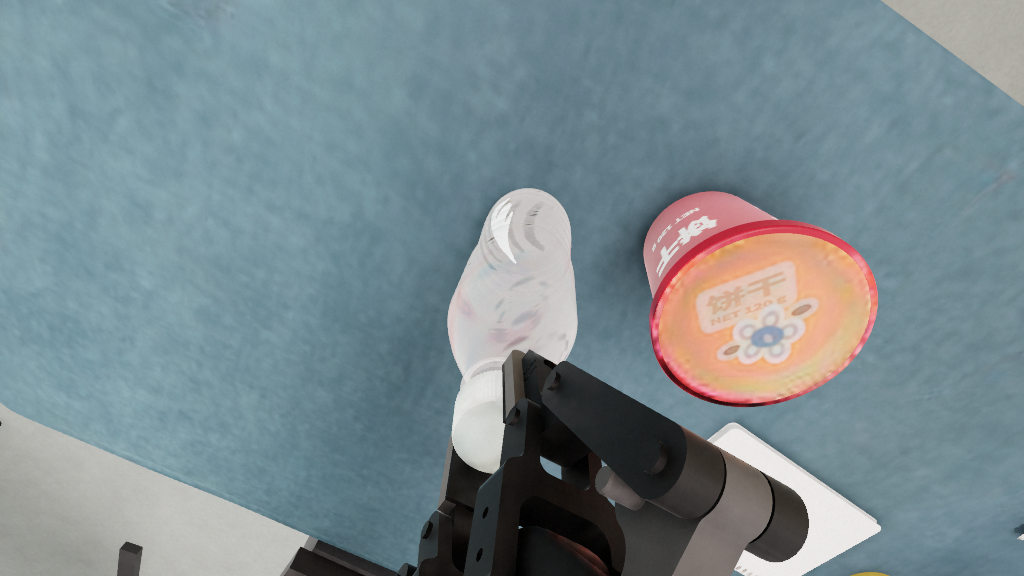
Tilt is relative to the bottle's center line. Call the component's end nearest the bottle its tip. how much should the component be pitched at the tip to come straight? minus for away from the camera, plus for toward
+6°
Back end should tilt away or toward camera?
away
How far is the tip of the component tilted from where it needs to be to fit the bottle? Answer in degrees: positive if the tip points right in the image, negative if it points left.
-6°
